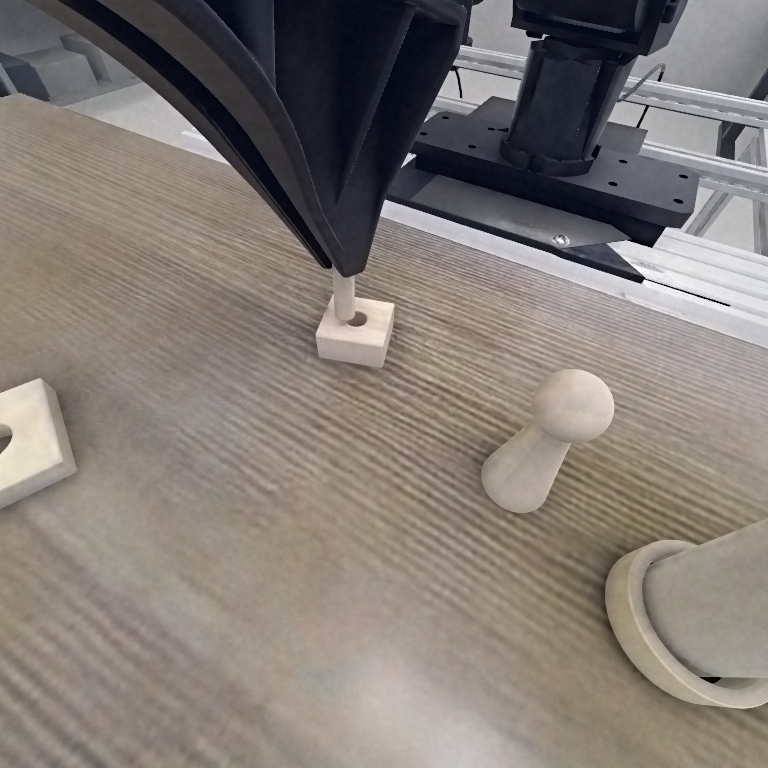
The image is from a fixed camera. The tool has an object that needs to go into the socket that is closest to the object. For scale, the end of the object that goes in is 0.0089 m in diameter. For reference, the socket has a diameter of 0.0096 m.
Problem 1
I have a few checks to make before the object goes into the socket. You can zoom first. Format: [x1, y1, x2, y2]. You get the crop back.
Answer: [300, 270, 400, 370]
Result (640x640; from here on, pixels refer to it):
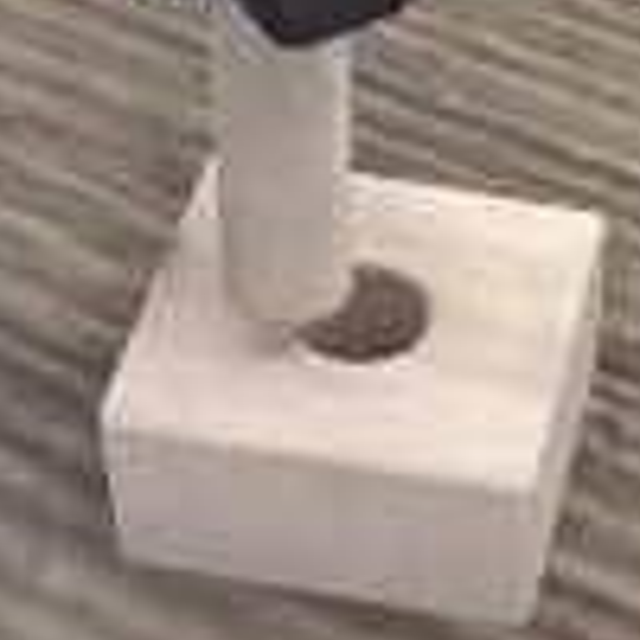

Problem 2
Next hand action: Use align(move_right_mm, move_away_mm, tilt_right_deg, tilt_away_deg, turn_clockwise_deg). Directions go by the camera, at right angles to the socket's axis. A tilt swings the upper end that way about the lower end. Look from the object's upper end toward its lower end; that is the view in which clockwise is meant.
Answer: align(5.0, 1.8, -1, -7, 0)
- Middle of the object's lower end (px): [287, 291]
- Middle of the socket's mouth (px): [359, 308]
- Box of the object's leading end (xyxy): [222, 254, 351, 330]
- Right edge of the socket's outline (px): [429, 306]
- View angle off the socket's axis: 47 degrees
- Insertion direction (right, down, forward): [-0.03, 0.60, 0.80]
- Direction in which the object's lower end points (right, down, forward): [-0.05, 0.69, 0.72]
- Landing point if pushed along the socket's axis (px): [289, 328]
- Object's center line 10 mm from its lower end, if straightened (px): [279, 177]
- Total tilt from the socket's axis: 7 degrees
